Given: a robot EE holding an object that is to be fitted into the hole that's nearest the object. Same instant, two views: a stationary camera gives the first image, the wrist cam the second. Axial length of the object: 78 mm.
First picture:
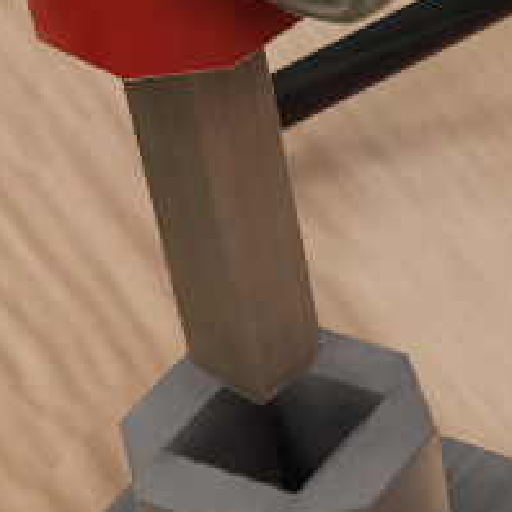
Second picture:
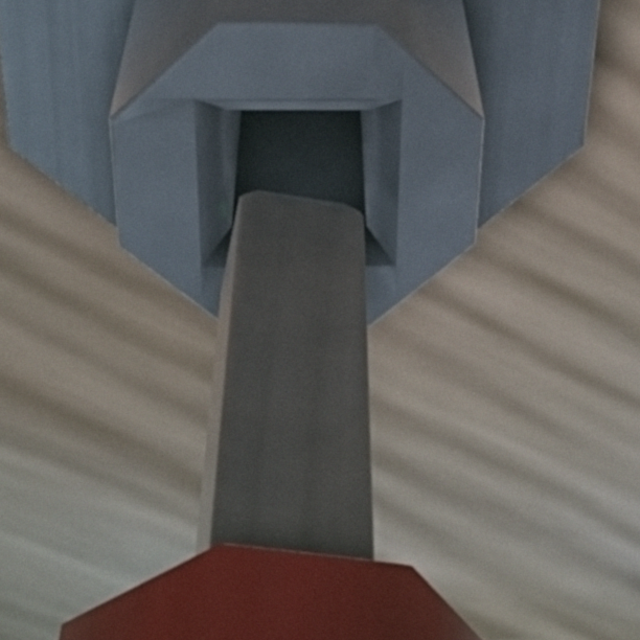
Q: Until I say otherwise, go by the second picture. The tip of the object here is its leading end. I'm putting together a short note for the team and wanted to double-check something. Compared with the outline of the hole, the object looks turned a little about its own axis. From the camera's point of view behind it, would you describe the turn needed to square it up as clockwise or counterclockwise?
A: Counterclockwise
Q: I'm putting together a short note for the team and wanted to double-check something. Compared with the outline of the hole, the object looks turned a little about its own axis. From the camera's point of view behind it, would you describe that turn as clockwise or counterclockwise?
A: Clockwise
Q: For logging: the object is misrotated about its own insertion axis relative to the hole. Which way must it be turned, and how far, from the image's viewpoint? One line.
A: counterclockwise 11 degrees
